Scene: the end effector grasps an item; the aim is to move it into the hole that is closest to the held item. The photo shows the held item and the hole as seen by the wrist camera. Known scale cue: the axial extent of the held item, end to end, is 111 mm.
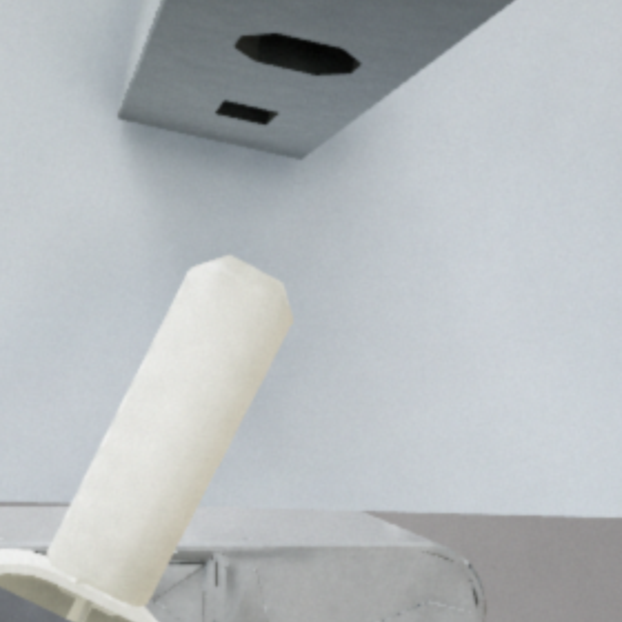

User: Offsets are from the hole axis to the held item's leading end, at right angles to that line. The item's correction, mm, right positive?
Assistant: -1 mm

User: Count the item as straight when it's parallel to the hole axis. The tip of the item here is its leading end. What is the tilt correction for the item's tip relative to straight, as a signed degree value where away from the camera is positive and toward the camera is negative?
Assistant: -6°

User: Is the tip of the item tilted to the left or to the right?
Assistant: The tip is tilted to the right.

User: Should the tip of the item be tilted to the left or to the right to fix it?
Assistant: The tip should be tilted to the left.

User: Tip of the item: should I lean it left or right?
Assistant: Left.
